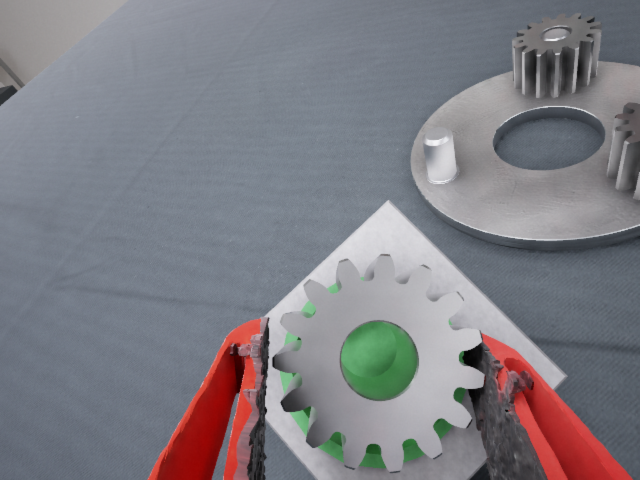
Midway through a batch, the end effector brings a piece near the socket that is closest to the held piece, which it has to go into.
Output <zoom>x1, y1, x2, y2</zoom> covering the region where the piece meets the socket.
<zoom>220, 140, 560, 480</zoom>
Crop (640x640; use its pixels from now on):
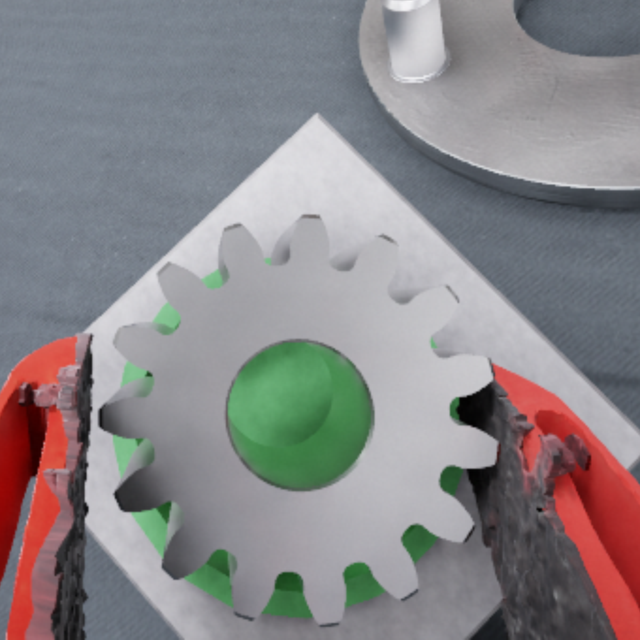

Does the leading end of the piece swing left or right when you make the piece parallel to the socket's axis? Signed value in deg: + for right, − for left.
1

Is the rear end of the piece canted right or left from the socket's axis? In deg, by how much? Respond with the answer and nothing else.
right, 1 degree

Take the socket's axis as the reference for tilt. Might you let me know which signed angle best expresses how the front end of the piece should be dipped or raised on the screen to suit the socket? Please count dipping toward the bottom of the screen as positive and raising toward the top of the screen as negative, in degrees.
+2°

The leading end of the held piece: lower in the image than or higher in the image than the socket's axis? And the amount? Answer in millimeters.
higher, 6.2 mm

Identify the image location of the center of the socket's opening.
(287, 430)

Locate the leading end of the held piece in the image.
(277, 389)

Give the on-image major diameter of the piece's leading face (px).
319 px

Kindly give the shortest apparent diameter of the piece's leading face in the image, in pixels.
308 px

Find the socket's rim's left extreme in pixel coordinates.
(135, 429)

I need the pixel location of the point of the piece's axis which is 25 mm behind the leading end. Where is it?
(298, 413)

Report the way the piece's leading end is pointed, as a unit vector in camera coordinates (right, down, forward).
[0.02, 0.15, 0.99]

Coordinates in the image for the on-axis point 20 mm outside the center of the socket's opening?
(300, 449)

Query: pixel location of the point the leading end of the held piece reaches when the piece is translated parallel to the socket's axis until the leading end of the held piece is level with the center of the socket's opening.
(273, 385)

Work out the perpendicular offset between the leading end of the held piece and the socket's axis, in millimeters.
6.5 mm
